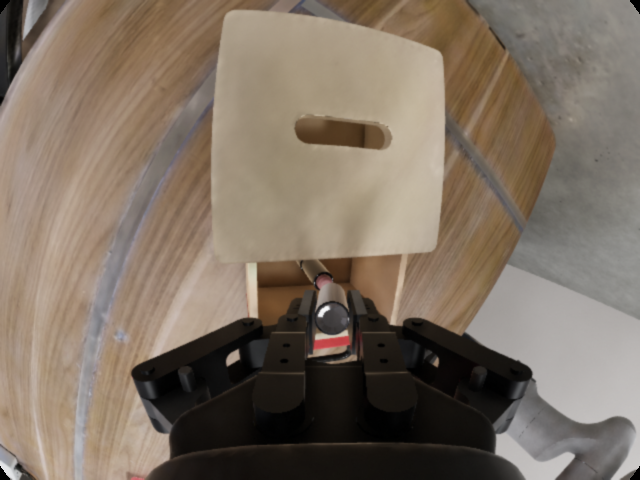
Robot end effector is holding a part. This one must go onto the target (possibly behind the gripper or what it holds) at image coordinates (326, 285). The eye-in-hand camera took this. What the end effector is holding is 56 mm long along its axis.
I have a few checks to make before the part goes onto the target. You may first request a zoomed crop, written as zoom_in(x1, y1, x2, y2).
zoom_in(290, 250, 390, 350)
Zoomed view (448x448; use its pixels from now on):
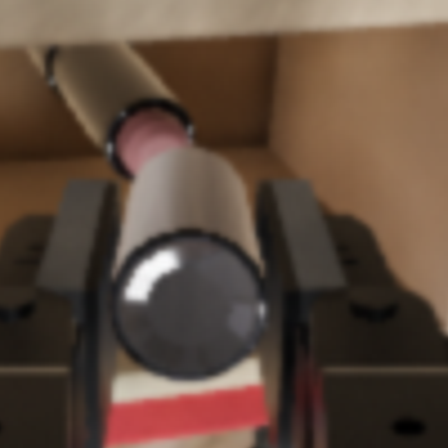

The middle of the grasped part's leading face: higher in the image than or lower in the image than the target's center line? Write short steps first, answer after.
Leading end at [187, 204], target at [163, 157]
Gap along the axis ≈ 12.5 mm
Pushed straight on, it lands at [163, 173]
Its miss has a component of 15.8 px toward the bottom of the picture
Scale that way ≈ 5.49 px/mm
Offset = 15.8 / 5.49 = 2.9 mm
Answer: lower

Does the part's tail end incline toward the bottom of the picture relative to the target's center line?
no
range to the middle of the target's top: 20.1 cm
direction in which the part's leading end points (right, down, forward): [0.04, 0.00, 1.00]
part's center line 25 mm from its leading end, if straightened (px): [243, 279]
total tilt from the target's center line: 23°
